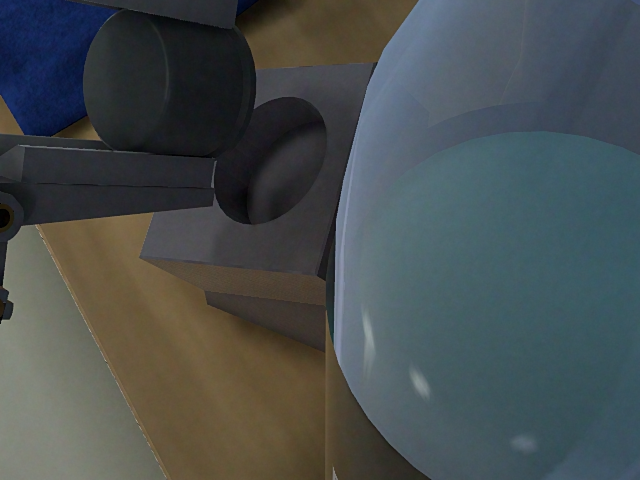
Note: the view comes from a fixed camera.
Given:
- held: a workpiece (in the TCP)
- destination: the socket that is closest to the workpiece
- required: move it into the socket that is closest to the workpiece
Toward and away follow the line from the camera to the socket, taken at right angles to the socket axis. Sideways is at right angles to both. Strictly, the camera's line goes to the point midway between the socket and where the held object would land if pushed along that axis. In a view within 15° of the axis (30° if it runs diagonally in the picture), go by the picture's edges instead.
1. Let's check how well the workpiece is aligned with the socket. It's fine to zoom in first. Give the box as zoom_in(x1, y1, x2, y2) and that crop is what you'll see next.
zoom_in(0, 0, 380, 380)
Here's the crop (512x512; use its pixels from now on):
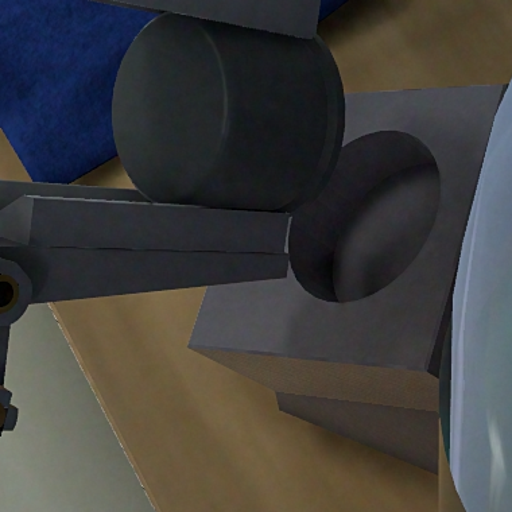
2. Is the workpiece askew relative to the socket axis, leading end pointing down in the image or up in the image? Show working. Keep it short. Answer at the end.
Leading end at (274,120)
20 mm back along its center line: (191,111)
If it were straight, that would be at (203,67)
The difference has a component of 42.2 px down in the image
At about 5.59 px/mm, that's 42.2 / 5.59 = 7.5 mm
Its rear end leans asin(7.5 / 20) = 22° that way, so its leading end points up in the image
So: up
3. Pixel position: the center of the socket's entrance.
(361,215)
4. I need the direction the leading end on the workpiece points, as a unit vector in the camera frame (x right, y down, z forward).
[0.66, -0.03, 0.75]
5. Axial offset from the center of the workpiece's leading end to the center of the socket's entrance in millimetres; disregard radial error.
31.8 mm
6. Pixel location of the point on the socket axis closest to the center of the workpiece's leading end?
(262,144)
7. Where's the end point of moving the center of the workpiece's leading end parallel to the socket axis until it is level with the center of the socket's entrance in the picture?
(372,192)
